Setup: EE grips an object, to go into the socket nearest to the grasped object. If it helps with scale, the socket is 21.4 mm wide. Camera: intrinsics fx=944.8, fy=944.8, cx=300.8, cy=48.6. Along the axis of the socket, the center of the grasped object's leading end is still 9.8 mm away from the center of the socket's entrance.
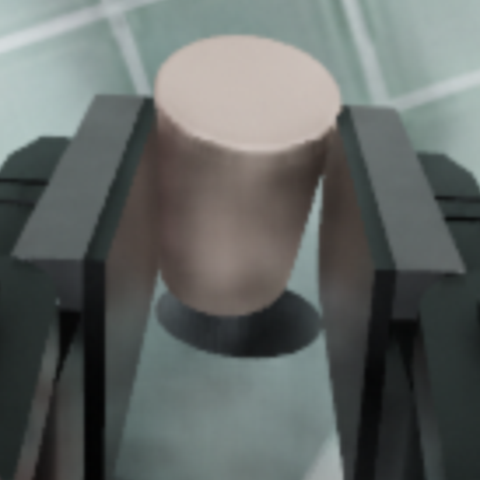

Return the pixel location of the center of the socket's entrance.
(239, 314)
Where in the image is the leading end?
(224, 264)
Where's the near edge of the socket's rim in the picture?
(234, 357)
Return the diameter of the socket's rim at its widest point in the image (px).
167 px
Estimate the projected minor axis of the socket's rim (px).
80 px
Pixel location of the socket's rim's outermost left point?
(155, 304)
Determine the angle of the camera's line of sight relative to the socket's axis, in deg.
62.7 degrees
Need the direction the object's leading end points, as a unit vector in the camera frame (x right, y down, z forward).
[-0.14, 0.81, 0.58]
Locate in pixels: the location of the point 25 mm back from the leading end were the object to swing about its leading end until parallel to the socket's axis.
(249, 60)
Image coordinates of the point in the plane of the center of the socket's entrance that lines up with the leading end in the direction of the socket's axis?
(215, 339)
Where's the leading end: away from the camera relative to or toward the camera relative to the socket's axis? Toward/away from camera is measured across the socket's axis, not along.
toward
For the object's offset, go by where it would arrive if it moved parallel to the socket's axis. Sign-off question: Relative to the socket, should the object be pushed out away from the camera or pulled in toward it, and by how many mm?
Out away from the camera, 7 mm
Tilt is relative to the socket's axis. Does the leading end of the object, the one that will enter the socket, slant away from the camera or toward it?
away
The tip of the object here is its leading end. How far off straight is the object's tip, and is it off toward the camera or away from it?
23.9°, away from the camera
